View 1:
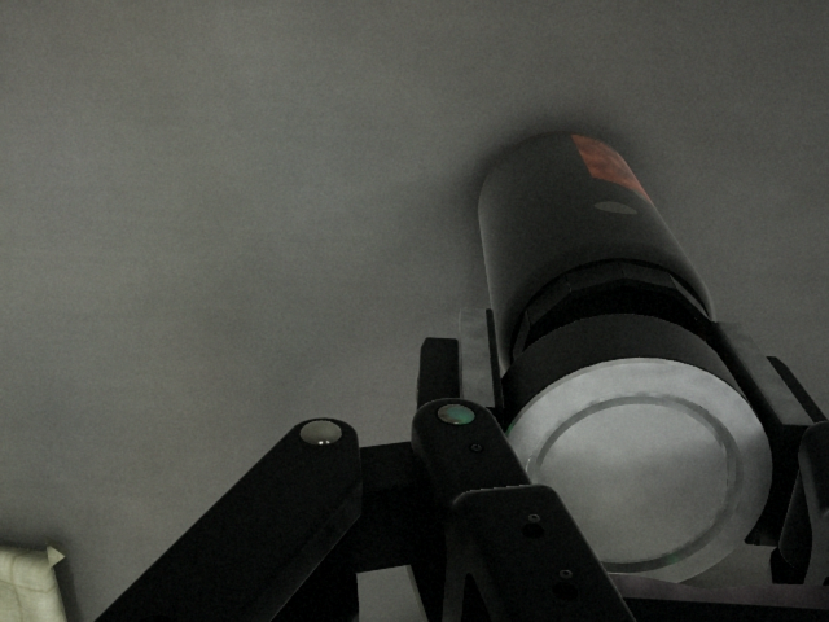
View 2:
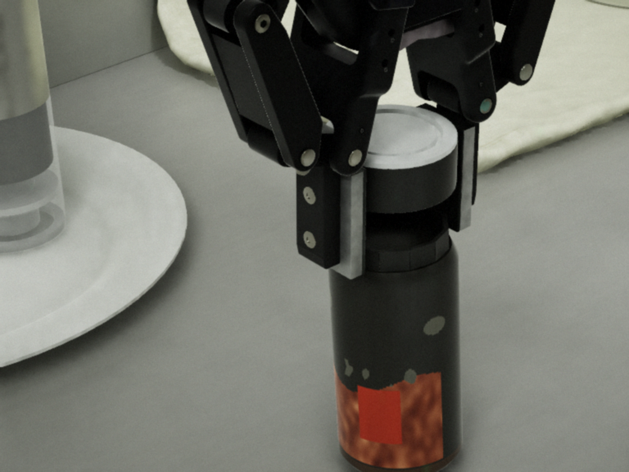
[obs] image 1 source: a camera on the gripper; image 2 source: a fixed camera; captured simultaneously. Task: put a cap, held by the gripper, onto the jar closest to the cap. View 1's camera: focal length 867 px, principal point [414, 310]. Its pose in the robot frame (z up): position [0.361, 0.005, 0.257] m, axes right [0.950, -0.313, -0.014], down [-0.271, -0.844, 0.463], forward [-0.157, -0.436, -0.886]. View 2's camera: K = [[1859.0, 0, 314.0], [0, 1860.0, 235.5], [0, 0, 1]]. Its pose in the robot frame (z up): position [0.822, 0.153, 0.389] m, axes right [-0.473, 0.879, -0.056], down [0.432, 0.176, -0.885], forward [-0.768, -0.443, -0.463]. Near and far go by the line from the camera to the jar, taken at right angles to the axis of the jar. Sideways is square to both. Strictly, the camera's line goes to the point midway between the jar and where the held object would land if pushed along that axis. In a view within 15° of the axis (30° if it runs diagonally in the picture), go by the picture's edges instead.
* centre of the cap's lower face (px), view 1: [611, 426]
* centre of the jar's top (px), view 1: [617, 369]
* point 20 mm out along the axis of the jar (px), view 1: [641, 435]
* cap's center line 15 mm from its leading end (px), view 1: [629, 479]
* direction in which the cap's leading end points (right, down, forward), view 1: [0.03, -0.41, 0.91]
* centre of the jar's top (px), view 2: [391, 224]
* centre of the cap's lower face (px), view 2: [389, 181]
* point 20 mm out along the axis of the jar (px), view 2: [389, 166]
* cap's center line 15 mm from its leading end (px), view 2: [389, 137]
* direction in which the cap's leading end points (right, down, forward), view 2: [0.01, 0.87, 0.49]
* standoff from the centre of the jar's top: 13 mm
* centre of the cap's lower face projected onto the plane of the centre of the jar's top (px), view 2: [390, 218]
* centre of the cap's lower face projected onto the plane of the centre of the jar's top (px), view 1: [598, 384]
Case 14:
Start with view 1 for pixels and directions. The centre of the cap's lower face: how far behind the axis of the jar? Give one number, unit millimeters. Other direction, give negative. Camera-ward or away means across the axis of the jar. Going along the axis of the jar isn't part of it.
+2
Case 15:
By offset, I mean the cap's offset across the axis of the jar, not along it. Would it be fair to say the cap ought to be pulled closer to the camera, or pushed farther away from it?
pulled
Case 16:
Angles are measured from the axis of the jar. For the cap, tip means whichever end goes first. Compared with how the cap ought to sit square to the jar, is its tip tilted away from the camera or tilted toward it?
Away from the camera
